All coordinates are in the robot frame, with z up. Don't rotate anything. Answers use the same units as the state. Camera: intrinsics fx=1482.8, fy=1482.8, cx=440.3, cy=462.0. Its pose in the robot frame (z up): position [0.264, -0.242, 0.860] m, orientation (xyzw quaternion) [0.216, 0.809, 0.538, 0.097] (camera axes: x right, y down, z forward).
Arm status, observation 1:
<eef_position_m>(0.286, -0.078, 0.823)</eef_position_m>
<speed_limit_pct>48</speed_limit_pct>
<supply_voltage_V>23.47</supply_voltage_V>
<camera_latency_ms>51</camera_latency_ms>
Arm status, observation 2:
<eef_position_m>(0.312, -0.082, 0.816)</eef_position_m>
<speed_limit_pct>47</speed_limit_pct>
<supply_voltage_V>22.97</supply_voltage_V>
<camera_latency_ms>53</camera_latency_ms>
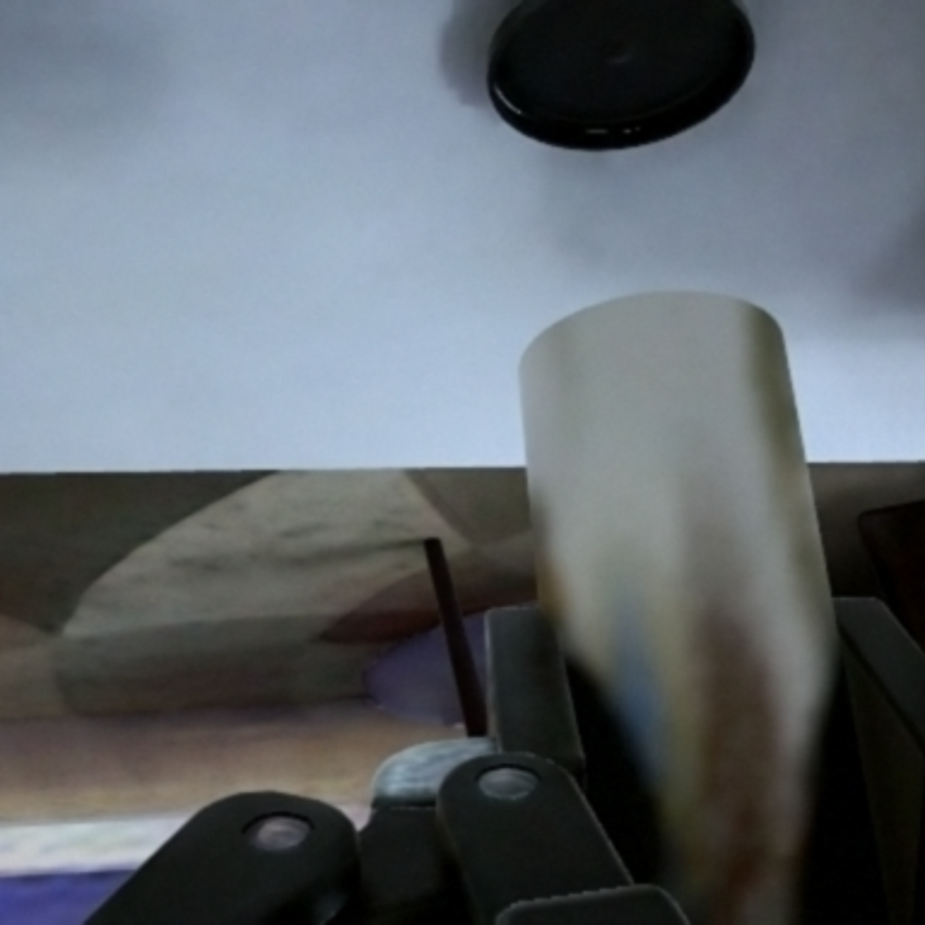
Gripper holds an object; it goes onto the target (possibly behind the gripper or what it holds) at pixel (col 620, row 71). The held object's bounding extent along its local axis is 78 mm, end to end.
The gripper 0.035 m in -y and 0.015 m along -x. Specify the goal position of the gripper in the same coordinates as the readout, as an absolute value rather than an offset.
(0.297, -0.117, 0.816)
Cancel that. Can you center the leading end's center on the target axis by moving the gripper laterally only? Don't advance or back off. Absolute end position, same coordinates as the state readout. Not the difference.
(0.308, -0.091, 0.816)
